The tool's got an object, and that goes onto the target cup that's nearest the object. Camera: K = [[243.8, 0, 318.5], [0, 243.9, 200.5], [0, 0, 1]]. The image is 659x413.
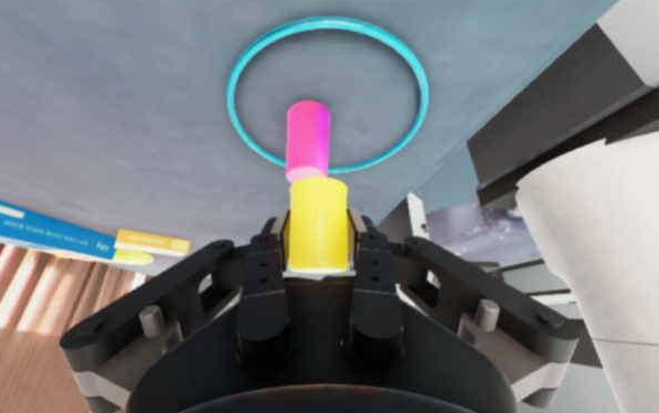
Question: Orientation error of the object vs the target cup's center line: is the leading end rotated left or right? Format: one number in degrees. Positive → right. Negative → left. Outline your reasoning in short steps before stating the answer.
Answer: Leading end at x=318, y=189
50 mm back along its center line: x=318, y=268
If it were straight, that would be at x=317, y=267
The difference has a component of 0.8 px right
At about 1.74 px/mm, that's 0.8 / 1.74 = 0.5 mm
Its tail end leans asin(0.5 / 50) = 1° that way, so its leading end points left
Answer: -1
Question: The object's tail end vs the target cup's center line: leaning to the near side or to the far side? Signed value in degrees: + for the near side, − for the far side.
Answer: -4
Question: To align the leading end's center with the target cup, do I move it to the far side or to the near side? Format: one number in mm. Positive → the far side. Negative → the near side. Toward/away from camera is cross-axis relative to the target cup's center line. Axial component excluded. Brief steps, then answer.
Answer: Leading end at x=318, y=189, target cup at x=306, y=178
Gap along the axis ≈ 9.4 mm
Pushed straight on, it lands at x=318, y=177
Its miss has a component of 1.4 px to the near side
Scale that way ≈ 0.76 px/mm
Offset = 1.4 / 0.76 = 1.8 mm
Answer: 1.8
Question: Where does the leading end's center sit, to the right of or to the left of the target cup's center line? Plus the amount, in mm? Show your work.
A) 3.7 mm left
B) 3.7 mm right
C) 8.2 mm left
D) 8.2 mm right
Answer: Leading end at x=318, y=189, target cup at x=306, y=178
Gap along the axis ≈ 9.4 mm
Pushed straight on, it lands at x=318, y=177
Its miss has a component of 12.2 px right
Scale that way ≈ 1.48 px/mm
Offset = 12.2 / 1.48 = 8.2 mm
Answer: D
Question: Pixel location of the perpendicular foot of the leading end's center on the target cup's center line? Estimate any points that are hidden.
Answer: x=306, y=190
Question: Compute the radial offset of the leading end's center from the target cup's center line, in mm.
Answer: 8.4
